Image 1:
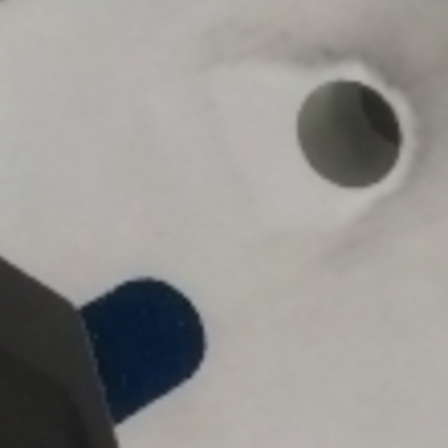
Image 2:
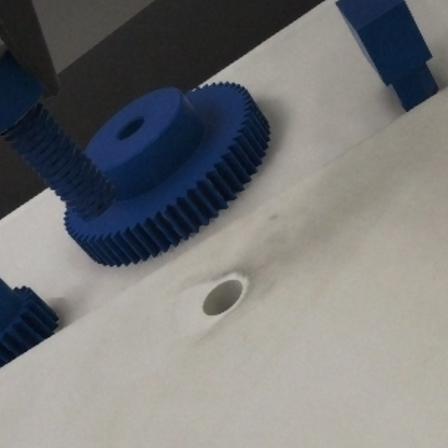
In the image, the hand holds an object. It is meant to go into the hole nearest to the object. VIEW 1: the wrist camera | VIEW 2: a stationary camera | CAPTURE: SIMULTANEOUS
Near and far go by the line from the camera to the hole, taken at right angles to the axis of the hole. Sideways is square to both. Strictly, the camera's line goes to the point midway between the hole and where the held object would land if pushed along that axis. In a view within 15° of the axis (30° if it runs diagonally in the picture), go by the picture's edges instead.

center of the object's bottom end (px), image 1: (156, 331)
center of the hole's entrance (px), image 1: (347, 134)
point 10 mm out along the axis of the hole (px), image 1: (298, 163)
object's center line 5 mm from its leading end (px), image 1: (122, 351)
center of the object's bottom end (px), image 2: (98, 204)
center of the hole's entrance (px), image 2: (222, 296)
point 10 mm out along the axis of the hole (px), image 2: (192, 261)
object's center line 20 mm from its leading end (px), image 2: (13, 111)
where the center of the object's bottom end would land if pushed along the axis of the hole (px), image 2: (205, 326)
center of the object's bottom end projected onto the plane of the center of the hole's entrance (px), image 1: (331, 215)
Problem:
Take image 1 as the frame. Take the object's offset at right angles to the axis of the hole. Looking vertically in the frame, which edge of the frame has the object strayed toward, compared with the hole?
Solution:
The bottom edge
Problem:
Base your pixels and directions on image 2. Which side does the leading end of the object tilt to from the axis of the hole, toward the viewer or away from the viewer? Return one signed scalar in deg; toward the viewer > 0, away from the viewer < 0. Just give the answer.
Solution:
+1.5
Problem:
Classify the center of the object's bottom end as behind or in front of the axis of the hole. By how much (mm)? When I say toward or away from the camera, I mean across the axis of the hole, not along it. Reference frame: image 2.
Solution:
in front, 4 mm
